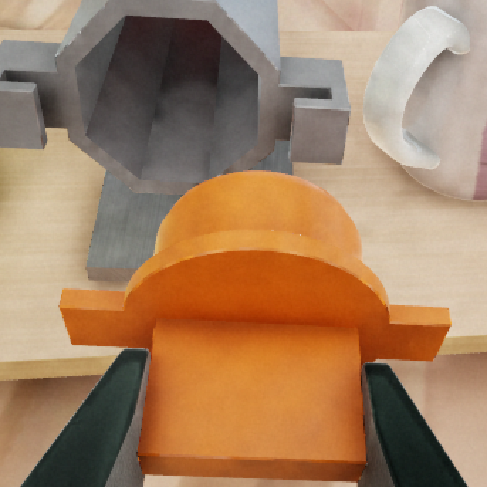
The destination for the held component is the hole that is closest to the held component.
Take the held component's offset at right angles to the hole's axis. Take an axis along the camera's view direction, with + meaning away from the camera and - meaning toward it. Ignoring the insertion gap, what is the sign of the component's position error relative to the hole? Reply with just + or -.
+
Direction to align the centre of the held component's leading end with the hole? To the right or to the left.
left
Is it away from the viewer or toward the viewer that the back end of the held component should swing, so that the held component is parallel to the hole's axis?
toward
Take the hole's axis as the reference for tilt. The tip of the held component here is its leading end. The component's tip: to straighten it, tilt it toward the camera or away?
Away, by 9°.
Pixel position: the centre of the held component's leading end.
(259, 239)
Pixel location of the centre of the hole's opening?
(170, 107)
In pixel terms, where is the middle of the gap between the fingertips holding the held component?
(255, 378)
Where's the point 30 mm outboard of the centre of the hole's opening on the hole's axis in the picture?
(156, 186)
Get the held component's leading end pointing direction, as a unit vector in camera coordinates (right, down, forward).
[0.01, -0.81, 0.58]
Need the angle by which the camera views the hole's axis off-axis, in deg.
30 degrees
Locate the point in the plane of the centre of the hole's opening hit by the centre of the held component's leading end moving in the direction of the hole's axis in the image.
(259, 131)
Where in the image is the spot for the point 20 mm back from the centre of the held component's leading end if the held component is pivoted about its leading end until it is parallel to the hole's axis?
(259, 315)
